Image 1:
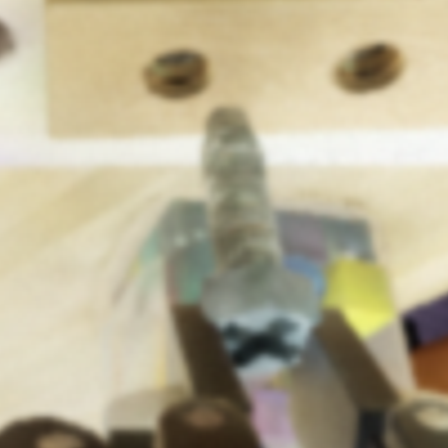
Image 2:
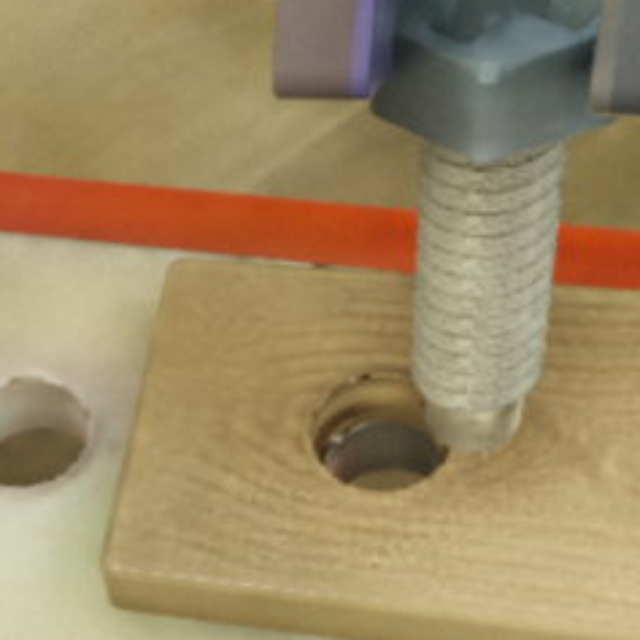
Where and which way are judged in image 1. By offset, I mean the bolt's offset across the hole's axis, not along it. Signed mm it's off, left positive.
-7.9 mm
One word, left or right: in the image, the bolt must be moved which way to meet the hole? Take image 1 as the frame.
left
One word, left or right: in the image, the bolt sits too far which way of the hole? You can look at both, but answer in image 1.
right
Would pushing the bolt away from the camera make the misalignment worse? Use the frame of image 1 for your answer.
Yes
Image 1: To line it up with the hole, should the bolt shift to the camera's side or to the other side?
the camera's side
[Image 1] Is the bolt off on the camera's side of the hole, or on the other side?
the other side
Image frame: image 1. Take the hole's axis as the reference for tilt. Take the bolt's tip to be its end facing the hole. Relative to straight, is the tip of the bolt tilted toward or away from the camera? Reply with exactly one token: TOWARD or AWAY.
AWAY
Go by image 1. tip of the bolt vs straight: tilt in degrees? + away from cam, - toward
+8°
